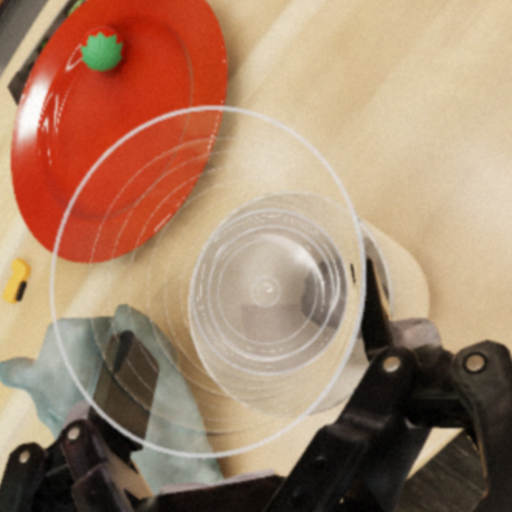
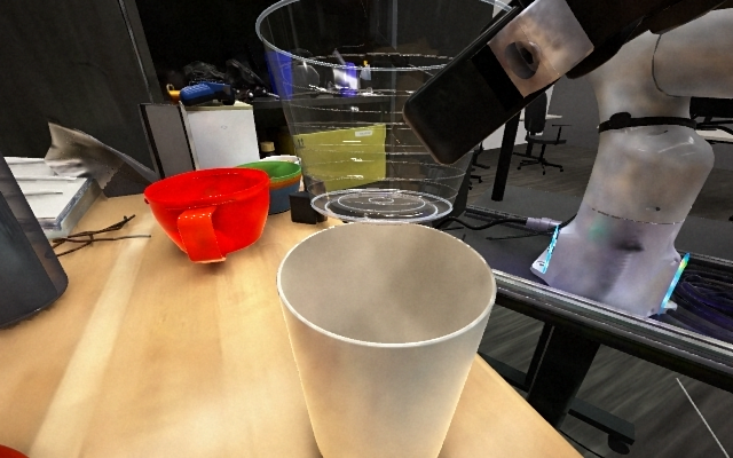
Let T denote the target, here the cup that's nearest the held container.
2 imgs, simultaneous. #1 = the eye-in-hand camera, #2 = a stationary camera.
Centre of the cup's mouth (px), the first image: (280, 303)
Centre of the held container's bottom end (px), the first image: (269, 292)
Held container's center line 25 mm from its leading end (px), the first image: (243, 288)
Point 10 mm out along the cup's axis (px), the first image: (269, 303)
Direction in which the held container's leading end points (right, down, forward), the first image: [0.37, 0.19, 0.91]
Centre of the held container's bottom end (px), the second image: (381, 208)
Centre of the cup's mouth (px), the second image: (383, 264)
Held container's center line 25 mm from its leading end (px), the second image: (383, 151)
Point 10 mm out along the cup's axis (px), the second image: (384, 245)
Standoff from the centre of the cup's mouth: 25 mm
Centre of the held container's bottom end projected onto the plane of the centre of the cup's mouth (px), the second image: (380, 254)
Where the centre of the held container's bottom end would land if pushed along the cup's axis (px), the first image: (297, 293)
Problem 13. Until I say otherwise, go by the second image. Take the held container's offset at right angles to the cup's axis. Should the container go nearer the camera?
Yes
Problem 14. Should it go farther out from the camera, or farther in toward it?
Farther in toward the camera, 8 mm.
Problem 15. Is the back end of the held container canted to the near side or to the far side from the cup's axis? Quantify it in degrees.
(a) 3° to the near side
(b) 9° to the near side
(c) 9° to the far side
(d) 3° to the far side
c
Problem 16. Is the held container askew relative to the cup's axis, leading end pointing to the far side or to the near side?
Near side
